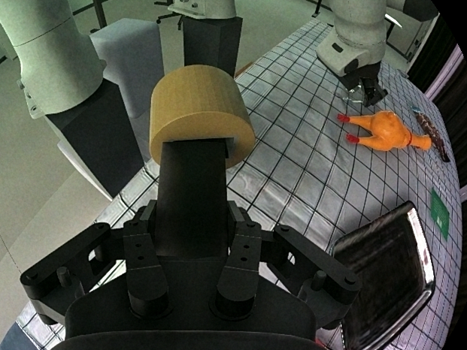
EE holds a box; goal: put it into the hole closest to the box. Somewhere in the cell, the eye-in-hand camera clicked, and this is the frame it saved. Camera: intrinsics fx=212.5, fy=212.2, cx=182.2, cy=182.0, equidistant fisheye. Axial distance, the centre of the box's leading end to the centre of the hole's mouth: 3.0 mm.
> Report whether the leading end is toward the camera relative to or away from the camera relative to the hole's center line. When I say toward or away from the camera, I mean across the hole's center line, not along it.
toward
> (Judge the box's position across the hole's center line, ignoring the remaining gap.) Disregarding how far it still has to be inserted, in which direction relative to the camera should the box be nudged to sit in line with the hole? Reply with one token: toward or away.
away
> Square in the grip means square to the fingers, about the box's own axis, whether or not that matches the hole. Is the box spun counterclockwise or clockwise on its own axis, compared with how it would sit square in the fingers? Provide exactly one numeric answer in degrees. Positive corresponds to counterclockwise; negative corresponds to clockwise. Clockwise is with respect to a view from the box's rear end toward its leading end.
1
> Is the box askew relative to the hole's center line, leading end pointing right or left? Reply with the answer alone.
right
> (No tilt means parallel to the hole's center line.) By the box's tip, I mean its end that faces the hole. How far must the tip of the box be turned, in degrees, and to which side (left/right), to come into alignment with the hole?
6 degrees, left
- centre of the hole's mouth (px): [203, 150]
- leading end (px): [193, 151]
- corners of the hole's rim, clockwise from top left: [172, 140], [235, 137], [229, 158], [175, 161]
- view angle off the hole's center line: 55°
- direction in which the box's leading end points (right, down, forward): [0.04, -0.90, 0.44]
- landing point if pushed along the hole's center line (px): [193, 148]
